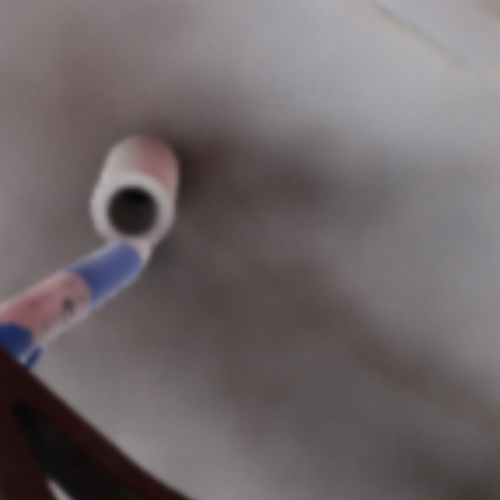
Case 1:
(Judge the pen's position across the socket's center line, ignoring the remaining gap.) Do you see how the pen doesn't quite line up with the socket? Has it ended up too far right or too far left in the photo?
It's ended up too far right.
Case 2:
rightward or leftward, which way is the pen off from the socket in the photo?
rightward
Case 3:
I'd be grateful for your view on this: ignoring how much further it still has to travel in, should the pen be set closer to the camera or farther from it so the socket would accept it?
closer
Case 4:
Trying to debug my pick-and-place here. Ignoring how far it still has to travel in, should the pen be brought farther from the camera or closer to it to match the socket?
Closer
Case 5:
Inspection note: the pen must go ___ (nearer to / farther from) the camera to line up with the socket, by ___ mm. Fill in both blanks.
Nearer to, 8.3 mm
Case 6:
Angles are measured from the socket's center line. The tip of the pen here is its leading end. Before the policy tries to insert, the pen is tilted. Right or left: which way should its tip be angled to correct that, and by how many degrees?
Left, 13 degrees
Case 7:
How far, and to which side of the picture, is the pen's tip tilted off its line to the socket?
13° to the right
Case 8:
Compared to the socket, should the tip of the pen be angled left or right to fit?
Left.
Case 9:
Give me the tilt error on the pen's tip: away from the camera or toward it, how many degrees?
Away from the camera, 8°
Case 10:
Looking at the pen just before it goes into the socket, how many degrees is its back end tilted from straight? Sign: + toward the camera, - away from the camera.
+8°
